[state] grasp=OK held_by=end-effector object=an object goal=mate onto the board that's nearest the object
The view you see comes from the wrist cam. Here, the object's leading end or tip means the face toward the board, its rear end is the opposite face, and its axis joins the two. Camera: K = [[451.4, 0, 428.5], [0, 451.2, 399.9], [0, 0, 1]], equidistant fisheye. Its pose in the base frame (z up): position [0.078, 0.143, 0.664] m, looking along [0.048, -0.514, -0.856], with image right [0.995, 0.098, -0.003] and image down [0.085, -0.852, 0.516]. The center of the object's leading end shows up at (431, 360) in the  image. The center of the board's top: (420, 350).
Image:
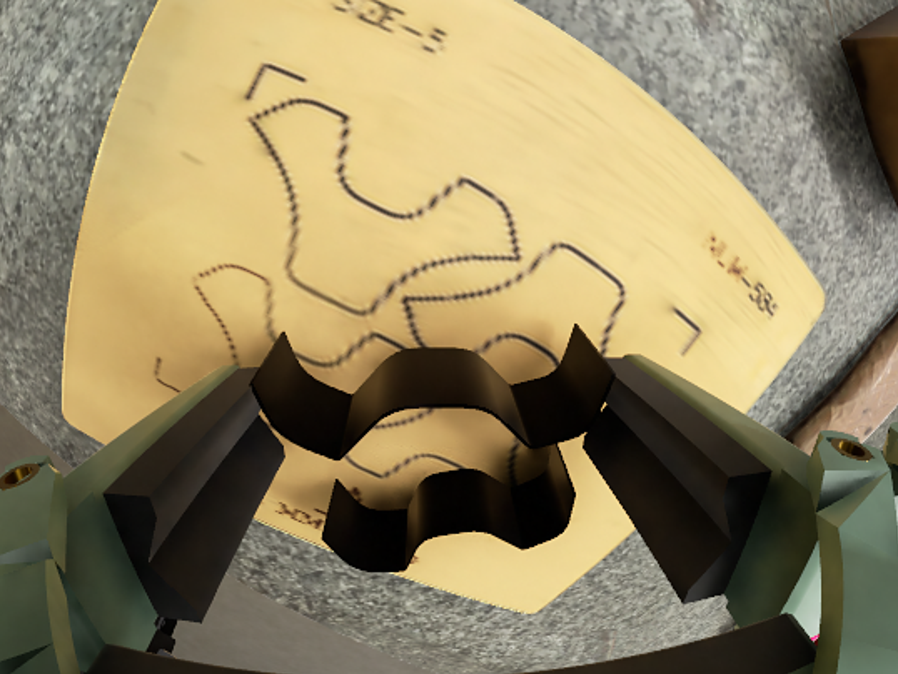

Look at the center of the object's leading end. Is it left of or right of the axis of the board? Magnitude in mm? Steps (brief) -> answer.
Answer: Leading end at (431, 360), board at (420, 350)
Gap along the axis ≈ 8.1 mm
Pushed straight on, it lands at (431, 346)
Its miss has a component of 10.2 px right
Scale that way ≈ 4.05 px/mm
Offset = 10.2 / 4.05 = 2.5 mm
Answer: 2.5 mm right
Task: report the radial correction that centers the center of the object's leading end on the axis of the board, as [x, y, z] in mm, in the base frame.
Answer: [-2.4, -1.2, 0.0]
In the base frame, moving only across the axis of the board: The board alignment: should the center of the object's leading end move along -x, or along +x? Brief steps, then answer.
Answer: Move right ≈ -2.5 mm, along [1.00, 0.08, 0.00]
Move farther from the camera ≈ 1.1 mm, along [0.08, -1.00, 0.00]
x: -2.5 × 1.0 + 1.1 × 0.08 = -2.4 mm
Answer: -x
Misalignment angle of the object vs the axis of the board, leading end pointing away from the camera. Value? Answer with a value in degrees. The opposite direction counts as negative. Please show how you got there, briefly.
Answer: Leading end at (431, 360)
20 mm back along its center line: (434, 408)
If it were straight, that would be at (431, 406)
The difference has a component of 1.6 px farther from the camera
At about 4.41 px/mm, that's 1.6 / 4.41 = 0.4 mm
Its rear end leans asin(0.4 / 20) = 1° that way, so its leading end points closer to the camera
Answer: -1
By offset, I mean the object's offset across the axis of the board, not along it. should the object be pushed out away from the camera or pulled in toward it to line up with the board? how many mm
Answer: pushed out away from the camera, 1.1 mm
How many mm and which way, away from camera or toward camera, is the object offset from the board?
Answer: 1.1 mm toward the camera.
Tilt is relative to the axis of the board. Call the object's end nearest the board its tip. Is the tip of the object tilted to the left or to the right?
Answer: The tip is tilted to the left.
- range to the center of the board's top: 11.2 cm
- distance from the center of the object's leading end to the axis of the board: 2.7 mm
